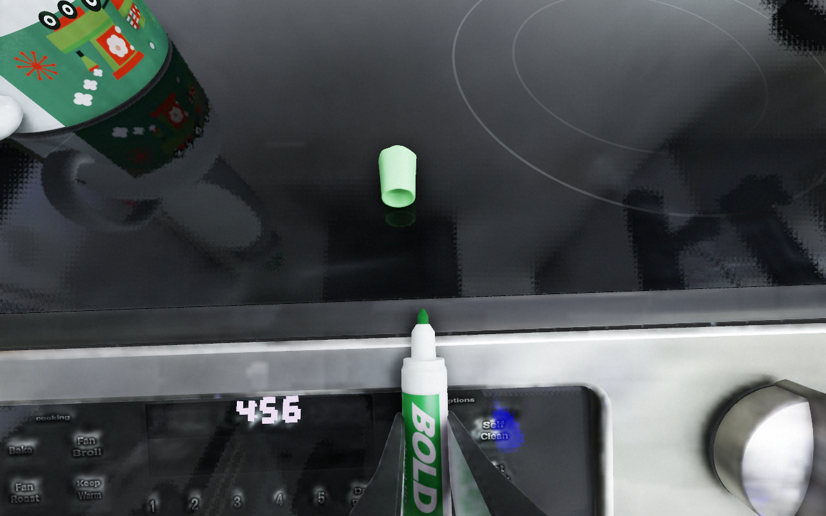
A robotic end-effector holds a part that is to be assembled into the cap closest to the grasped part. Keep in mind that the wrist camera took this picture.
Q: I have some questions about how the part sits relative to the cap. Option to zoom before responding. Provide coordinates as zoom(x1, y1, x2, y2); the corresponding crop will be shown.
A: zoom(240, 130, 540, 430)
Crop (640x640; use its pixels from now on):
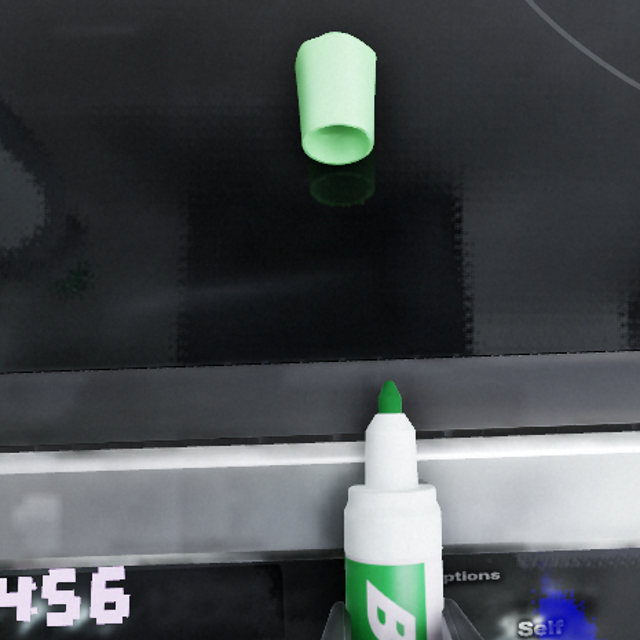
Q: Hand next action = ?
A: Swing the part's rear end 13 degrees to the near side, pivoting on its leading end. Shift the part 8.1 mm left. Then push it straight in.
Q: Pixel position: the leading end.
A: (389, 381)
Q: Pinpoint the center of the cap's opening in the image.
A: (338, 144)
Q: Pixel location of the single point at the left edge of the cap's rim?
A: (305, 146)
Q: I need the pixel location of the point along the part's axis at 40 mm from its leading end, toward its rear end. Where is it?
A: (394, 611)
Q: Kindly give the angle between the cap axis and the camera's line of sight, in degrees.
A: 55 degrees
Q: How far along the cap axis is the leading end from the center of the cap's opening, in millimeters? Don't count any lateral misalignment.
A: 52.7 mm
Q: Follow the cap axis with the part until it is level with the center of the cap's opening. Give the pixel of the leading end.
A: (375, 147)
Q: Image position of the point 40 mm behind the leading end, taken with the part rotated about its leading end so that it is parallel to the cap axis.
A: (403, 621)
